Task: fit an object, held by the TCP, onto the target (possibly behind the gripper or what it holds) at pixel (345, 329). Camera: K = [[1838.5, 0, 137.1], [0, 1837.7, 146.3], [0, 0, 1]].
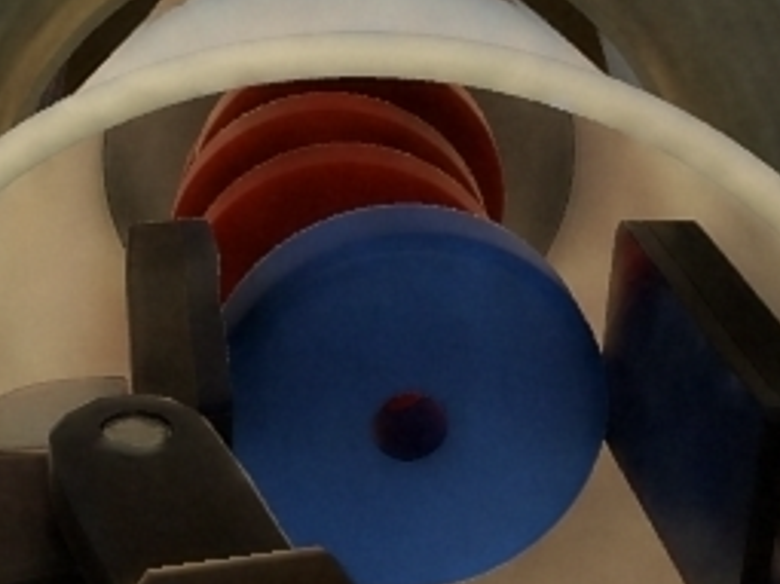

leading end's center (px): [392, 376]
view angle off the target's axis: 24.6°
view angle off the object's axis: 29.3°
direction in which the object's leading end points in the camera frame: [-0.03, -0.35, 0.94]
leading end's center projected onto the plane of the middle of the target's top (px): [382, 285]
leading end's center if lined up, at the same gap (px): [351, 424]
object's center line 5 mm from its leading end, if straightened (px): [395, 400]
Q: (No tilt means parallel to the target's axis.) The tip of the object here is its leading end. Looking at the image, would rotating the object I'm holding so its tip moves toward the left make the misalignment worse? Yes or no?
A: Yes
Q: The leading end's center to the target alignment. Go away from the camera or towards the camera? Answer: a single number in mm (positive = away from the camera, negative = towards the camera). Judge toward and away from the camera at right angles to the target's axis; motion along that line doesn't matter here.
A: 4.8
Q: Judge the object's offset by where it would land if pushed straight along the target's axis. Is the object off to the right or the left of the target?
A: It's off to the right.
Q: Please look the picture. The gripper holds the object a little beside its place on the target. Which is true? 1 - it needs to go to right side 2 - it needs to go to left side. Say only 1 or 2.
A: 2
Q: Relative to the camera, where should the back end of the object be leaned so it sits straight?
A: Toward the camera
